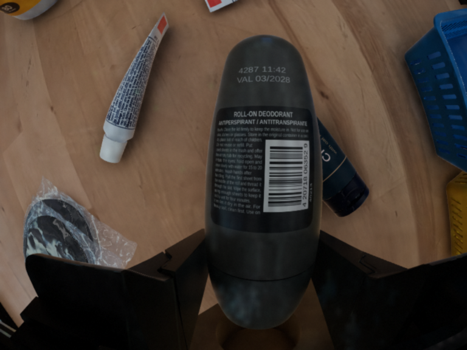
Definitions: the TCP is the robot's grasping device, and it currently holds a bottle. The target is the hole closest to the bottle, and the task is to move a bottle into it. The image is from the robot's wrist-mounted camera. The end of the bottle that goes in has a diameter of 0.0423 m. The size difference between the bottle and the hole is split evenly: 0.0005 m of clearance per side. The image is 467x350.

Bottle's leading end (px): (257, 308)
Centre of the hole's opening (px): (258, 328)
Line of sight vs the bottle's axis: 49.6°
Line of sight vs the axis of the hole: 43.4°
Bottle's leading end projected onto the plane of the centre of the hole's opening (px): (257, 333)
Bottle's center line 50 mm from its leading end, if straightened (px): (255, 205)
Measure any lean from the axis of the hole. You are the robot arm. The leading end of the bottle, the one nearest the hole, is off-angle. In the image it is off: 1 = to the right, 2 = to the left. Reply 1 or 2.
2
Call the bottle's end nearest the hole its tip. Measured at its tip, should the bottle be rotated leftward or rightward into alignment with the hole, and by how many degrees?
Rightward, 3.2°
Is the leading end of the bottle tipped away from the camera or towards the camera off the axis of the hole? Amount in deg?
Towards, 1.2°
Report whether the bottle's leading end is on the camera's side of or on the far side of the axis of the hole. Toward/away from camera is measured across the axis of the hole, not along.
Camera's side
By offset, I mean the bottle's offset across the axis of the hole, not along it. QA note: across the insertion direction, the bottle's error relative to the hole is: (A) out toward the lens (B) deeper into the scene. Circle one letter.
A
